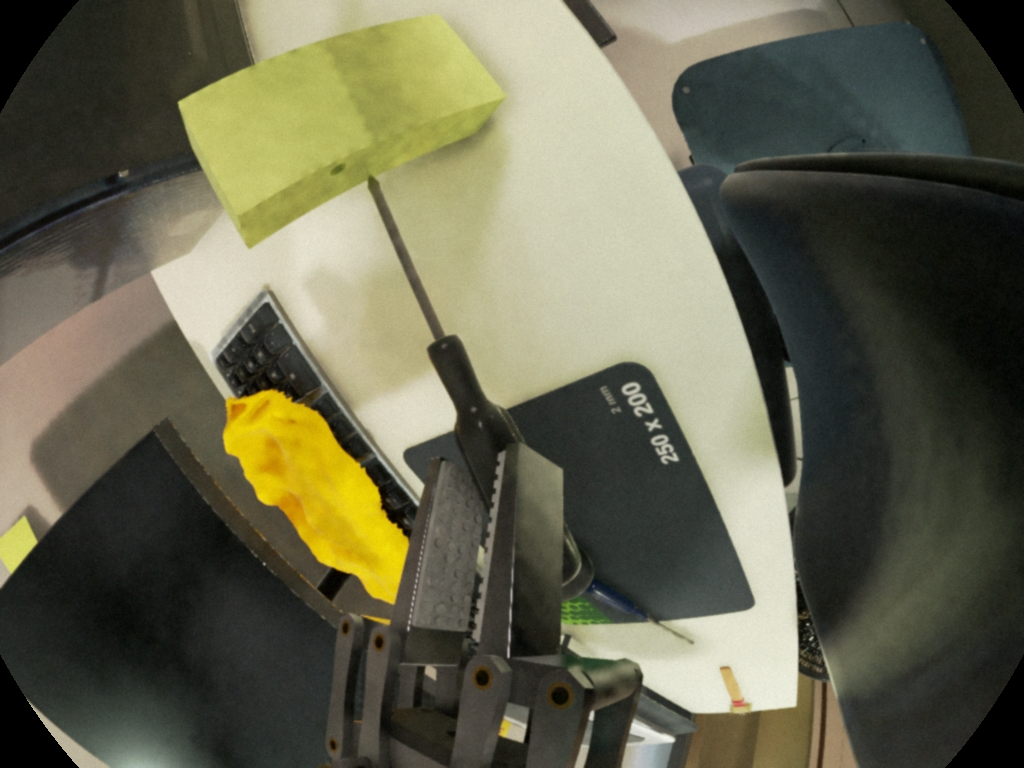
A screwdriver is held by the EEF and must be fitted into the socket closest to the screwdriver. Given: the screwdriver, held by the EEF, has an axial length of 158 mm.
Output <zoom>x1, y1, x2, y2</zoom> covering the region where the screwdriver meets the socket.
<zoom>330, 140, 440, 250</zoom>
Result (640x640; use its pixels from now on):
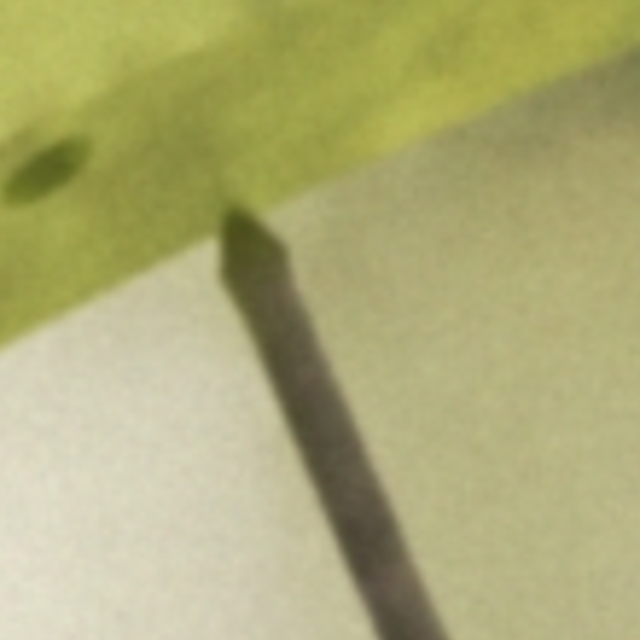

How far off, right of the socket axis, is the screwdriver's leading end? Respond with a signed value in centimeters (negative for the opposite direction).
0.77

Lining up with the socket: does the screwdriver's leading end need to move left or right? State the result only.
left

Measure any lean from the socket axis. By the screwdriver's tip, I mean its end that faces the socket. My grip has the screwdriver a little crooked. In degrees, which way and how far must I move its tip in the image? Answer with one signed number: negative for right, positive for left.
10°

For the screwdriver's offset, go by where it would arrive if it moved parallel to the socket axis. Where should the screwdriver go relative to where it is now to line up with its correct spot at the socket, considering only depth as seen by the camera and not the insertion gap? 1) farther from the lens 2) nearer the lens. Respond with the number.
2

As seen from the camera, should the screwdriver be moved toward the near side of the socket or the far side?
near

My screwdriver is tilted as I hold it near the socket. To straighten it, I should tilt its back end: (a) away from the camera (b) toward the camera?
a

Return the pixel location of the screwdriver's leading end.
(216, 172)

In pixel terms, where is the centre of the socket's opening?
(47, 171)

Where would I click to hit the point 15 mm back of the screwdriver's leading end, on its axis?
(302, 380)

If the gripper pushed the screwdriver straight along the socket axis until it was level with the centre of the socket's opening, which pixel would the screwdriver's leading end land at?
(202, 152)

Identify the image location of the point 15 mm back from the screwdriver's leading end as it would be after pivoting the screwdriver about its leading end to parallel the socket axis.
(349, 366)
